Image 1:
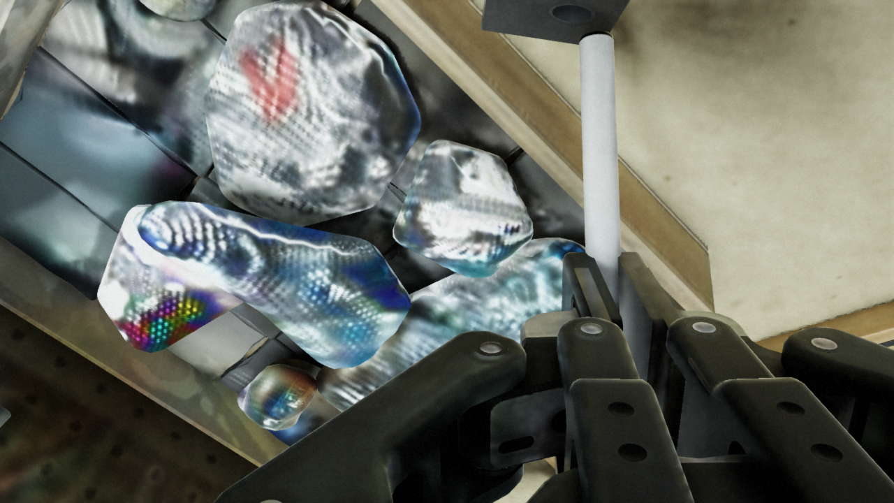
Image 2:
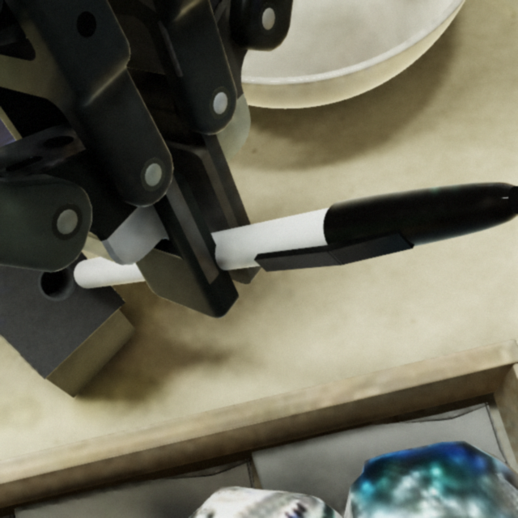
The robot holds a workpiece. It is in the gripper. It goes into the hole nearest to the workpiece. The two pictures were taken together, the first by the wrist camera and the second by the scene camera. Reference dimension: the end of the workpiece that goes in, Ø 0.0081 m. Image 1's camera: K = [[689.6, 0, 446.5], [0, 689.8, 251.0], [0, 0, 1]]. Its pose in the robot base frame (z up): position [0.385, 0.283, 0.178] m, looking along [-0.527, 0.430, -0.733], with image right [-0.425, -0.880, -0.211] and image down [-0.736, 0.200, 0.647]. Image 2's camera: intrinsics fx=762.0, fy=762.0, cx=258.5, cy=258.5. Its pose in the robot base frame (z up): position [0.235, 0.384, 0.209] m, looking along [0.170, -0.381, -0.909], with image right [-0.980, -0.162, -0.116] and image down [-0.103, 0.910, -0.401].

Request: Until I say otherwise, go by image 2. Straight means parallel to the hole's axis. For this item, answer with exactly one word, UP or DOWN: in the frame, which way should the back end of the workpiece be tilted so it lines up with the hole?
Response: DOWN

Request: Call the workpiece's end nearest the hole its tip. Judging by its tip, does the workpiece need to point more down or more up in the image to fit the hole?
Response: up

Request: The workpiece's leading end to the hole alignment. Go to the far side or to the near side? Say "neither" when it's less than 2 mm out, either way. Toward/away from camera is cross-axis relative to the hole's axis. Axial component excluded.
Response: near side

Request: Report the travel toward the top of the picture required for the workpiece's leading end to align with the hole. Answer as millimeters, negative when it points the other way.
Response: -4.4

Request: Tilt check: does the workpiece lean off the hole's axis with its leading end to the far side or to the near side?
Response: near side

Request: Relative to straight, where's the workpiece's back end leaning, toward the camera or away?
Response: It's leaning away from the camera.
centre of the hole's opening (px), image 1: (572, 13)
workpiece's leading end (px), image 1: (596, 36)
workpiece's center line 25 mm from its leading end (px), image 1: (599, 138)
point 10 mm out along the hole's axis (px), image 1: (566, 54)
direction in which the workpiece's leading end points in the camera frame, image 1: [-0.01, -0.99, 0.10]
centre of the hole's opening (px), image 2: (57, 281)
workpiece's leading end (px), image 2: (85, 274)
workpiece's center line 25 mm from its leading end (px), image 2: (121, 268)
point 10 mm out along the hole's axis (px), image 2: (66, 285)
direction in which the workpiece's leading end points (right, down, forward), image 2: [-0.56, 0.08, 0.82]
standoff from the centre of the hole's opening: 3.3 mm
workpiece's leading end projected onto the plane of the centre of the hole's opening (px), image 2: (82, 273)
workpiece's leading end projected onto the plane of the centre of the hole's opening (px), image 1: (598, 23)
